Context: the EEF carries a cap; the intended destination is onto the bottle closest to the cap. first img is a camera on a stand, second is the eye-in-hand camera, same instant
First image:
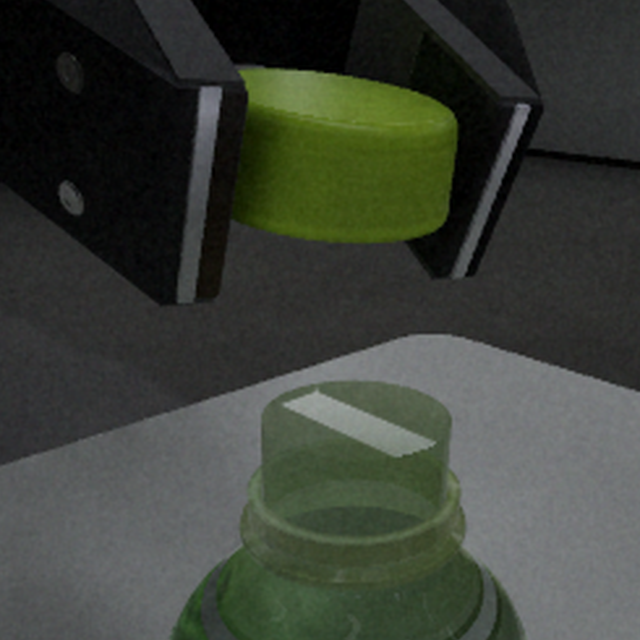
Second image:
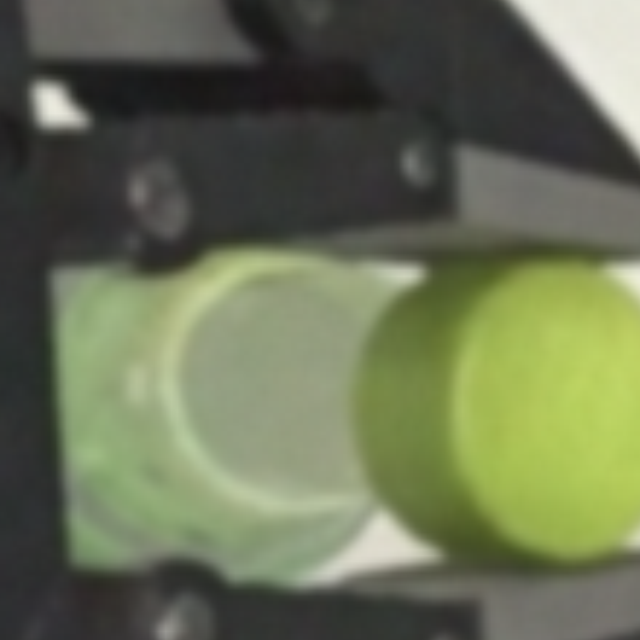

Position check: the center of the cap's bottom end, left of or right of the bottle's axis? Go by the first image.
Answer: left
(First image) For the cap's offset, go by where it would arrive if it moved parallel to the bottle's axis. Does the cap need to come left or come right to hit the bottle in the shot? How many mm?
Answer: Right, 4.7 mm
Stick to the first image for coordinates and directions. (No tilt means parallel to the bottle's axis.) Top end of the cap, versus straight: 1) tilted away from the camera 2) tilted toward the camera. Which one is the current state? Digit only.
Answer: 2
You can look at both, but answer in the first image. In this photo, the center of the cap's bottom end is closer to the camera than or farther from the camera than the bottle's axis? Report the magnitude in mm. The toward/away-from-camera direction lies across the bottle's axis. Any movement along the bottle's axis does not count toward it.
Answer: closer, 0.3 mm
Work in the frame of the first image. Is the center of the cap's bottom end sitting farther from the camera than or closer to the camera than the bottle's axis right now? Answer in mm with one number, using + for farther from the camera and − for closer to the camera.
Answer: -0.3
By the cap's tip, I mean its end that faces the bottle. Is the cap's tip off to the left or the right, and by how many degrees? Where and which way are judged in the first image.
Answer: The left, 4°
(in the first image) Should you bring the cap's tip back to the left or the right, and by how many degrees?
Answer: The right, 4°
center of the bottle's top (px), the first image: (357, 415)
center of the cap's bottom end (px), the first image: (325, 197)
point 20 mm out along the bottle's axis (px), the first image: (362, 272)
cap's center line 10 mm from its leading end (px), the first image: (332, 114)
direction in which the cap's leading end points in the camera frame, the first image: [-0.15, 0.87, 0.46]
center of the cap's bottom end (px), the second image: (490, 413)
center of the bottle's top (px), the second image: (353, 380)
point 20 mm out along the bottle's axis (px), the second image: (454, 373)
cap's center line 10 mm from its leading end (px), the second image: (565, 410)
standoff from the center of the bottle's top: 29.3 mm
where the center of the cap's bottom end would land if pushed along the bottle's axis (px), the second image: (338, 420)
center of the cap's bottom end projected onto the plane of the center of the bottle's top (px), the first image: (322, 416)
